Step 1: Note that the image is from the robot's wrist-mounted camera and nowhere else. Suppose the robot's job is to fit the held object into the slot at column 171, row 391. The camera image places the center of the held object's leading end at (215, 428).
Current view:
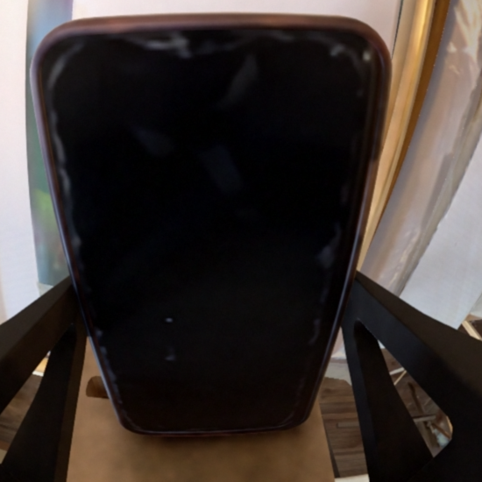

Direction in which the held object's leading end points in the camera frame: [0.01, 0.92, 0.39]
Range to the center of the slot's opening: 18.6 cm
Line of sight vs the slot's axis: 33°

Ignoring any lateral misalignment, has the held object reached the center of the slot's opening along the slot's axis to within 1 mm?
Yes
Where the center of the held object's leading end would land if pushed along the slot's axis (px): (215, 429)

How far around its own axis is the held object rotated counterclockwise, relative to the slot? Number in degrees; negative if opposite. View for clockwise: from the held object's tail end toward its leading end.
2

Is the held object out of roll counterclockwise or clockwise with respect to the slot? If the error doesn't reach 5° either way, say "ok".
ok

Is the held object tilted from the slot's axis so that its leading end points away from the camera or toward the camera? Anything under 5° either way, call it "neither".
neither

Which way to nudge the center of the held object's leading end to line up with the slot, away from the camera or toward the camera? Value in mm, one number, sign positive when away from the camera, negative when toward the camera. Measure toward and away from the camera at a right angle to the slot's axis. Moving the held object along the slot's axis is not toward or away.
21.9

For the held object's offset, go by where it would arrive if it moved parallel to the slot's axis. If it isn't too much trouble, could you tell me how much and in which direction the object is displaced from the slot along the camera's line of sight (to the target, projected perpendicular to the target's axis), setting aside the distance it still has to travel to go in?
21.9 mm toward the camera
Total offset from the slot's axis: 27.3 mm
